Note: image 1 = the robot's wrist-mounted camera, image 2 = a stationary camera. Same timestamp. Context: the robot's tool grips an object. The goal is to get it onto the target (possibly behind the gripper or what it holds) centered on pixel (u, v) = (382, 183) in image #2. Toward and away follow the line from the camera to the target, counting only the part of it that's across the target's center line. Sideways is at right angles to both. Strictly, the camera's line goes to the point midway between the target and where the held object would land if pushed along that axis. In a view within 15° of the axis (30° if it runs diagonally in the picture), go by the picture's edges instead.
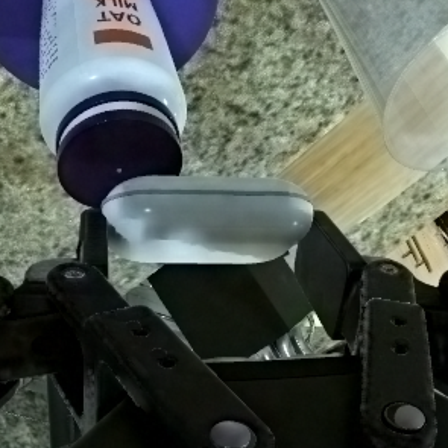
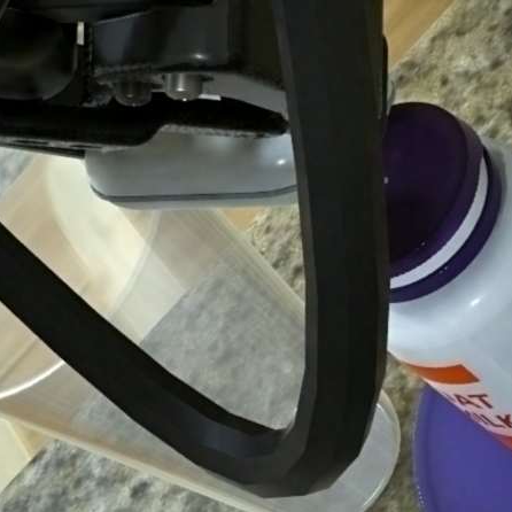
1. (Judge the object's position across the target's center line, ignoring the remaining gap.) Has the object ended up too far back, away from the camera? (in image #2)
Yes
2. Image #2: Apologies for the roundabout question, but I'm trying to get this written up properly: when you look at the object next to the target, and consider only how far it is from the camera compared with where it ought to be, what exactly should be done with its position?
Move it closer to the camera
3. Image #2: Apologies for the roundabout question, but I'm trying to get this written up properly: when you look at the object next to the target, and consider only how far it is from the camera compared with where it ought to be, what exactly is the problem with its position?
It's too far from the camera
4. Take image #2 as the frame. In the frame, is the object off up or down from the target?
down
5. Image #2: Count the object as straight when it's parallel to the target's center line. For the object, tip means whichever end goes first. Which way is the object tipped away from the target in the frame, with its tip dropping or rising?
dropping
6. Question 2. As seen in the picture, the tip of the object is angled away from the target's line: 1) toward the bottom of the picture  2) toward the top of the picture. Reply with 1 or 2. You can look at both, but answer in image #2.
1
